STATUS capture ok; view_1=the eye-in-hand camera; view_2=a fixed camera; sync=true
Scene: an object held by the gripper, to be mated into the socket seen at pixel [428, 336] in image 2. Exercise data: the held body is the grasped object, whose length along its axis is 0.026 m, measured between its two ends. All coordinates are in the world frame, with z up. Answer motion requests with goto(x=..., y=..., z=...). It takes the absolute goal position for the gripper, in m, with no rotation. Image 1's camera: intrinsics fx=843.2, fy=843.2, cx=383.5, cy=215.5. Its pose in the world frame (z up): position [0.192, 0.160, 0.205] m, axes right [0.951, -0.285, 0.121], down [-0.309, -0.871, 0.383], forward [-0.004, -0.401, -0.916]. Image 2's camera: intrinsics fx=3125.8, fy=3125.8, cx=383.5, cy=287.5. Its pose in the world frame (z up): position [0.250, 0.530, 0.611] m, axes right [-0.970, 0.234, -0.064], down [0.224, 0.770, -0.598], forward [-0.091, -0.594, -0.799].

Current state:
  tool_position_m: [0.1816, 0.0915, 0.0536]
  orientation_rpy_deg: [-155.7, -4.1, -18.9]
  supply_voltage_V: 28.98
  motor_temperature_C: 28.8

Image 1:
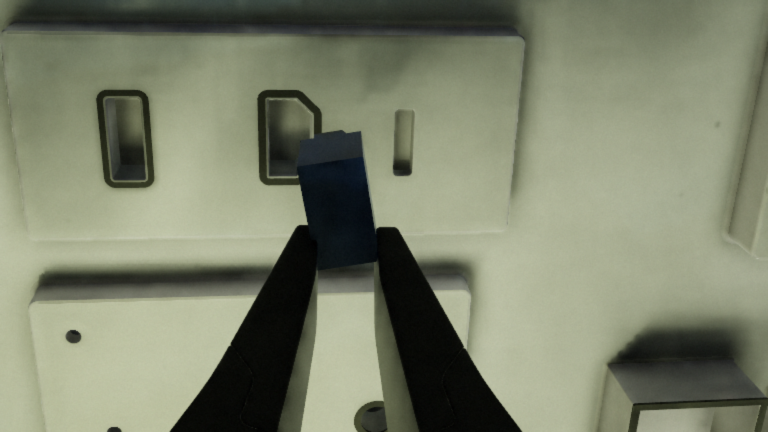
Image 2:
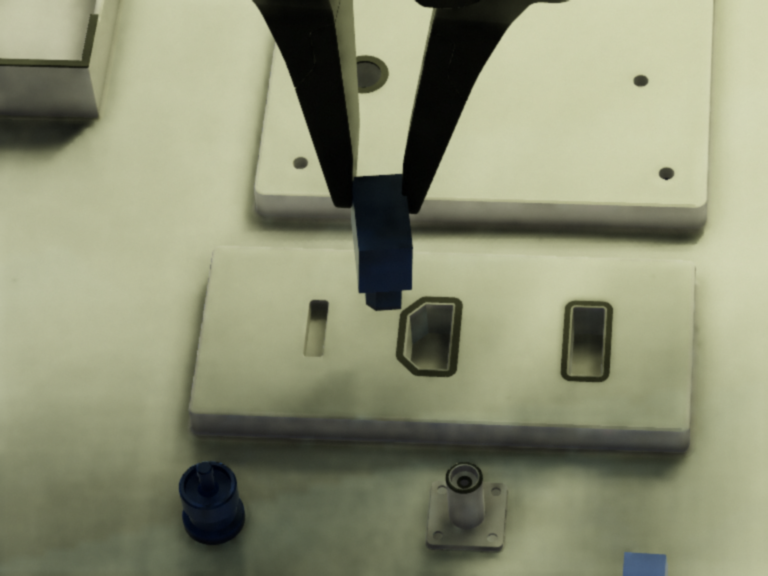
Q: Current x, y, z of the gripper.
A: [0.1816, 0.0915, 0.0536]
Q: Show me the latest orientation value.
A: [-155.7, -4.1, -18.9]
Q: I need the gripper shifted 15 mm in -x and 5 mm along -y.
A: goto(x=0.1666, y=0.0865, z=0.0536)
